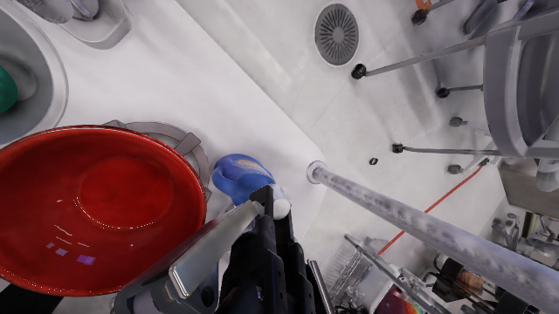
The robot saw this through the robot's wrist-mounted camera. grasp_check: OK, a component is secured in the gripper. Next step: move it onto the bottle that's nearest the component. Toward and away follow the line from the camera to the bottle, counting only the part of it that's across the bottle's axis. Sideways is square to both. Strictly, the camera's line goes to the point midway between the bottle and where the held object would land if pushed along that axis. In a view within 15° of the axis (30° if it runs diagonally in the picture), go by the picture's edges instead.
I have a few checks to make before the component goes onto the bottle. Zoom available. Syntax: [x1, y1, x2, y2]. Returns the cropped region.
[230, 140, 330, 240]
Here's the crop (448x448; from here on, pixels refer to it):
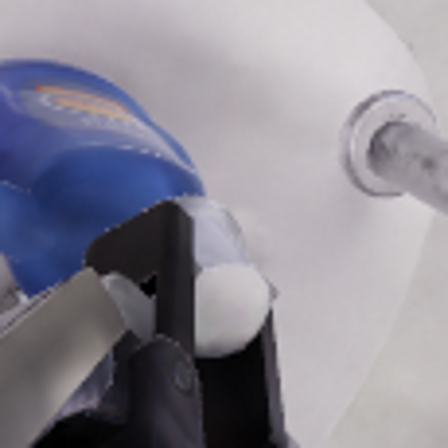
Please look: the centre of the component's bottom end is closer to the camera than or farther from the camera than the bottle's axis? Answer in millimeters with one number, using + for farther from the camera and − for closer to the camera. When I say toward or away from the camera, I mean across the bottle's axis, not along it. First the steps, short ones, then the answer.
Leading end at (180, 253), bottle at (128, 263)
Gap along the axis ≈ 14.4 mm
Pushed straight on, it lands at (158, 226)
Its miss has a component of 10.8 px closer to the camera
Scale that way ≈ 3.89 px/mm
Offset = 10.8 / 3.89 = 2.8 mm
Final answer: -2.8
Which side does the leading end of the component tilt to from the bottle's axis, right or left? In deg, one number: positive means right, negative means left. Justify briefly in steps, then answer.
Leading end at (180, 253)
20 mm back along its center line: (216, 301)
If it were straight, that would be at (216, 298)
The difference has a component of 2.0 px left
At about 5.43 px/mm, that's 2.0 / 5.43 = 0.4 mm
Its tail end leans asin(0.4 / 20) = 1° that way, so its leading end points right
Final answer: +1
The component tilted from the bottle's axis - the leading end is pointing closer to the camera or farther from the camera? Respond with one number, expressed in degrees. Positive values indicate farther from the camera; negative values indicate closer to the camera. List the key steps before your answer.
Leading end at (180, 253)
20 mm back along its center line: (216, 301)
If it were straight, that would be at (216, 298)
The difference has a component of 2.5 px farther from the camera
At about 4.45 px/mm, that's 2.5 / 4.45 = 0.6 mm
Its tail end leans asin(0.6 / 20) = 2° that way, so its leading end points closer to the camera
Final answer: -2
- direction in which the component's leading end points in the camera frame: [-0.38, -0.25, 0.89]
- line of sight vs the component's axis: 34°
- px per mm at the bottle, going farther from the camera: 3.9
